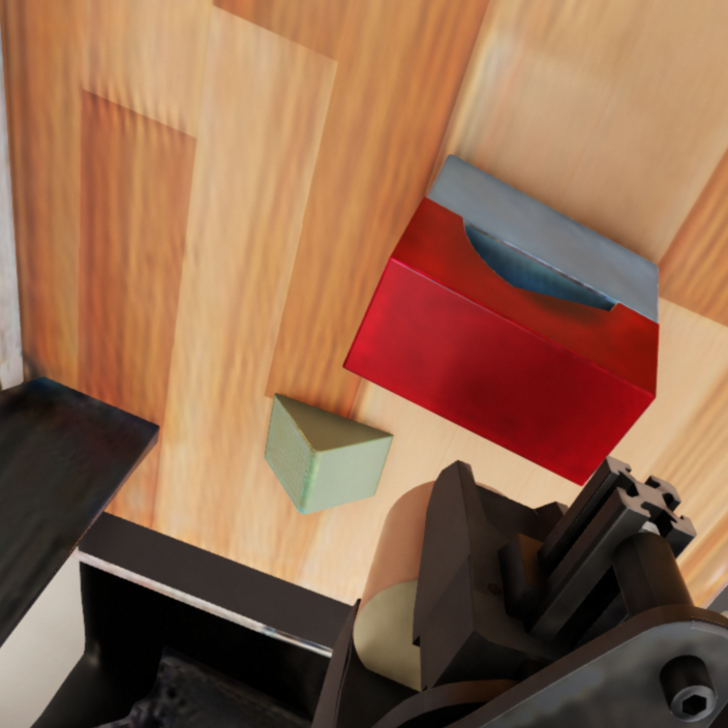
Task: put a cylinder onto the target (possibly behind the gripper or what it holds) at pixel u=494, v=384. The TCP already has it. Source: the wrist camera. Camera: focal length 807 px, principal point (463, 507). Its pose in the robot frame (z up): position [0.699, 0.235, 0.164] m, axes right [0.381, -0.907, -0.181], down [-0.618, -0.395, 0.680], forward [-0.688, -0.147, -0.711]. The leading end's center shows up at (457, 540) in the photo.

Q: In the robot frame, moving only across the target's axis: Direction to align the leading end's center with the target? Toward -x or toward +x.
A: +x
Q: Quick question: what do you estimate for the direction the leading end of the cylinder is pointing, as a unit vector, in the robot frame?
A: [-0.16, 0.02, -0.99]
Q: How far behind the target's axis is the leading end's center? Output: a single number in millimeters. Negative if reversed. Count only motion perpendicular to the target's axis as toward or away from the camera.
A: 16.0
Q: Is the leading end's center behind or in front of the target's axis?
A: behind
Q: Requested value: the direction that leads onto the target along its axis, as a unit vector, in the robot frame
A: [0.00, 0.00, -1.00]
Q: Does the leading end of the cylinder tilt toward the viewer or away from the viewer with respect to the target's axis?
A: away
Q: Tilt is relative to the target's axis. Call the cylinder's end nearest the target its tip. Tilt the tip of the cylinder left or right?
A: Right
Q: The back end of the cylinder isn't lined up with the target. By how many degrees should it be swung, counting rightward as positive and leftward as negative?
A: -3°
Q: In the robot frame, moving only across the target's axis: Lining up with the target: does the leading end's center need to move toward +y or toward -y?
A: +y
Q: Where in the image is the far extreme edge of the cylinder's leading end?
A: (443, 594)
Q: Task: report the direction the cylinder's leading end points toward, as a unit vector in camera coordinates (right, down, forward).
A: [0.10, -0.58, 0.81]
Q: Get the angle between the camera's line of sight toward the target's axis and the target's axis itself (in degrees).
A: 36
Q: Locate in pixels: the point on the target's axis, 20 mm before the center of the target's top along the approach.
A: (478, 444)
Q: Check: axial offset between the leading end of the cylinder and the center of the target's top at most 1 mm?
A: no
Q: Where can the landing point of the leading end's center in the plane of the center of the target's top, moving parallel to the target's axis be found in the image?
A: (483, 442)
